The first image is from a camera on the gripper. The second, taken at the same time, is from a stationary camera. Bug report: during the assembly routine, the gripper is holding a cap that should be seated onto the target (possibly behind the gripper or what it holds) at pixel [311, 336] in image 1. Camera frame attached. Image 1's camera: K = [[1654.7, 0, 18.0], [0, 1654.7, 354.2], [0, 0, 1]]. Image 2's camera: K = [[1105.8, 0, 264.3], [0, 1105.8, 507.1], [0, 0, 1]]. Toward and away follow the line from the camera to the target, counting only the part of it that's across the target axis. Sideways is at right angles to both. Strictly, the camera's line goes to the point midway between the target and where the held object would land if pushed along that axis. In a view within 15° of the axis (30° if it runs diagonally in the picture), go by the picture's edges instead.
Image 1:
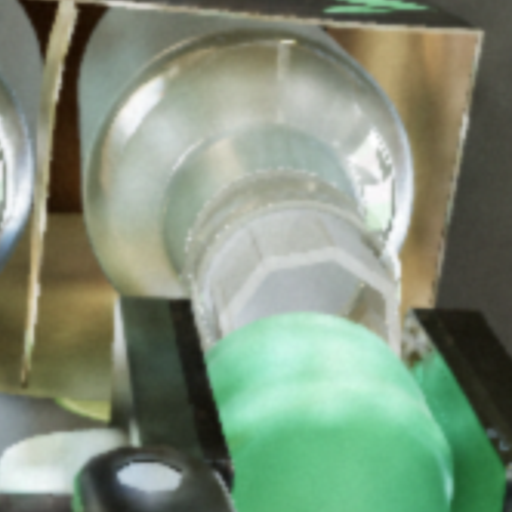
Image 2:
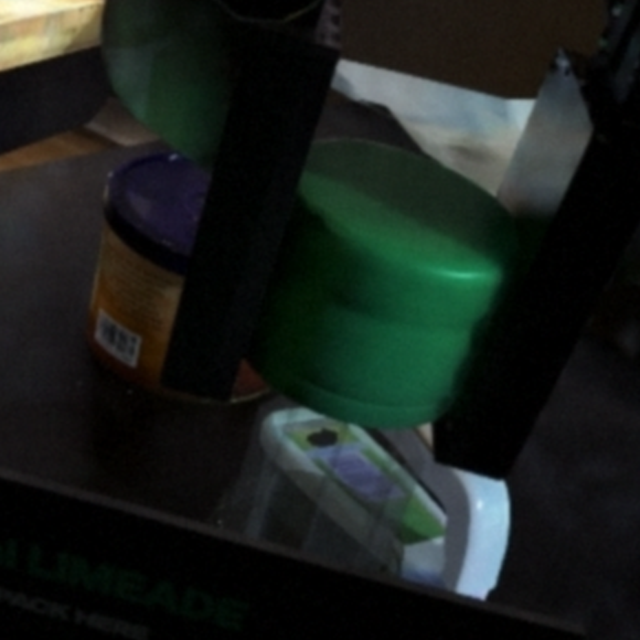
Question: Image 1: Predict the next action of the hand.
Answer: Tilt the cap's back end 6.2 degrees toward the camera, pivoting on its leading end. Move the cap 5.2 mm right and 3.5 mm toward the camera. Then slide it straight on.
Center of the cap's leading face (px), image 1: x=293, y=424
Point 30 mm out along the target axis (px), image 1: x=358, y=440
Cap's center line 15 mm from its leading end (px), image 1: x=320, y=497
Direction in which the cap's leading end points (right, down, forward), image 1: [-0.02, -0.42, 0.91]
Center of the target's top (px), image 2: x=341, y=433
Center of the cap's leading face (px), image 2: x=345, y=354
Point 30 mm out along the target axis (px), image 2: x=422, y=189
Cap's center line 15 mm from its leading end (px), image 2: x=394, y=230
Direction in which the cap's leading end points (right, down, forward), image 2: [-0.27, 0.72, 0.64]
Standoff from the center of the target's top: 12.7 mm
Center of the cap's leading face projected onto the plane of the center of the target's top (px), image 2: x=314, y=452
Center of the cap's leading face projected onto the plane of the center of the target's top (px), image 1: x=277, y=382

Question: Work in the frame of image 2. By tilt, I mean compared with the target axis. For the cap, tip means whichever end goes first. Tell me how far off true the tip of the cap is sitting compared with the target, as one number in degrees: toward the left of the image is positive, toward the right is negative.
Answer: 3.6°

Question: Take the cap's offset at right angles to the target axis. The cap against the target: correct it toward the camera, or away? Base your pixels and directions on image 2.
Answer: away

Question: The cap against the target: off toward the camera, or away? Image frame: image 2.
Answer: toward the camera
